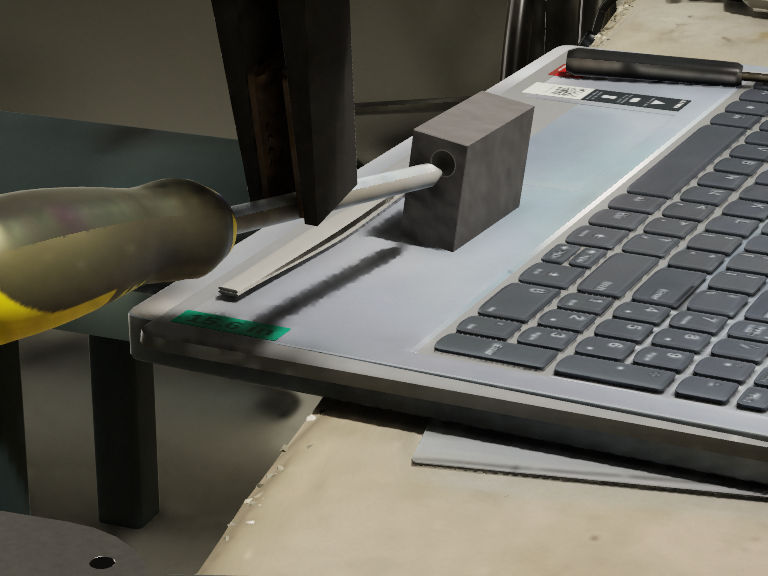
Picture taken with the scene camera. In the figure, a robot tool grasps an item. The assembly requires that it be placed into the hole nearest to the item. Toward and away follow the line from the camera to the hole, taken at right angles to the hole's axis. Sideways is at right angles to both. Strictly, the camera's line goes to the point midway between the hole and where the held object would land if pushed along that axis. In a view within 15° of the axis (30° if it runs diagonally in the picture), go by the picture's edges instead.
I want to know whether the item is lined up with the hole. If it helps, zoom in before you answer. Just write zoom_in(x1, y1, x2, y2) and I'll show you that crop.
zoom_in(380, 120, 480, 220)
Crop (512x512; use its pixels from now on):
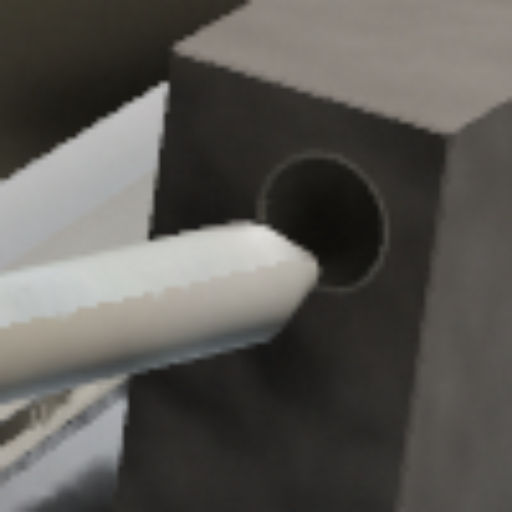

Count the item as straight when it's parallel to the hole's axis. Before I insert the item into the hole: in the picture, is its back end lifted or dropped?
Lifted

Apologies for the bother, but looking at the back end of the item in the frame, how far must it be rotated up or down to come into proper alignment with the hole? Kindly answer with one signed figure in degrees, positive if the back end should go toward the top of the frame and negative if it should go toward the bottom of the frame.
-8°

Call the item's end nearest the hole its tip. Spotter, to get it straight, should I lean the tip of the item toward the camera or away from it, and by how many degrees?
Toward the camera, 7°

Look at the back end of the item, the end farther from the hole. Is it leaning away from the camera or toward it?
Toward it

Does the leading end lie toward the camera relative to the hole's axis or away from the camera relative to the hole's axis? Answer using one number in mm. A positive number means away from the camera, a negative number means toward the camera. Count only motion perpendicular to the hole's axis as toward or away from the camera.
1.7

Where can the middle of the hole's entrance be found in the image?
(322, 223)

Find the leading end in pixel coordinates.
(305, 269)

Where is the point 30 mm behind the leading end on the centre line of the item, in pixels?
(94, 319)

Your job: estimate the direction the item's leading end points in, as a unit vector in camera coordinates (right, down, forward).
[0.46, -0.15, 0.88]

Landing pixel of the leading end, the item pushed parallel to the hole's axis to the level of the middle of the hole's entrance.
(319, 261)
